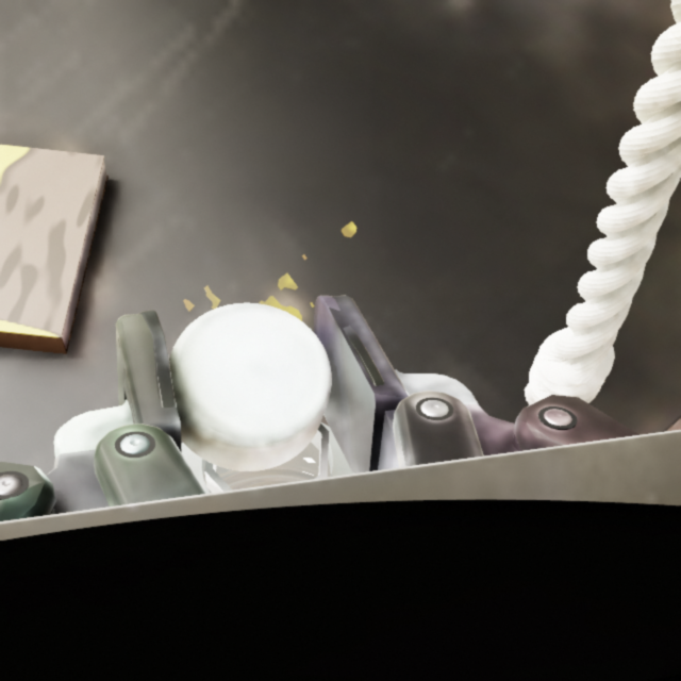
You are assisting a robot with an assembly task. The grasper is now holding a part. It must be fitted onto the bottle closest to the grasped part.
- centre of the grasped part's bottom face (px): (245, 399)
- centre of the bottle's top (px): (267, 450)
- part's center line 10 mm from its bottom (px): (250, 374)
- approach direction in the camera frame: [-0.07, 0.49, 0.87]
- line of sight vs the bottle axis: 24 deg
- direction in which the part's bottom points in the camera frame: [-0.16, 0.50, 0.85]
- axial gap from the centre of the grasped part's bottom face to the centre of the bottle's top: 3 mm
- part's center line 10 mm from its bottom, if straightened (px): (245, 374)
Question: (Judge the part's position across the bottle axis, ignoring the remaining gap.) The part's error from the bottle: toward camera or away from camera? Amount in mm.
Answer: Away from camera, 9 mm.
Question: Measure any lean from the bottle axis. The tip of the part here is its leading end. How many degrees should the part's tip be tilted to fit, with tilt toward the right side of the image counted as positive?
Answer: 5°
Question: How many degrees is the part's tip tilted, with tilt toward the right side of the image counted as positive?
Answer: -5°
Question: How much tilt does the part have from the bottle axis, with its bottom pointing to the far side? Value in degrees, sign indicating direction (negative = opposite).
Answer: -1
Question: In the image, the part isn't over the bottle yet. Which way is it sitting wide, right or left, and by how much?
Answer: Left, 4 mm
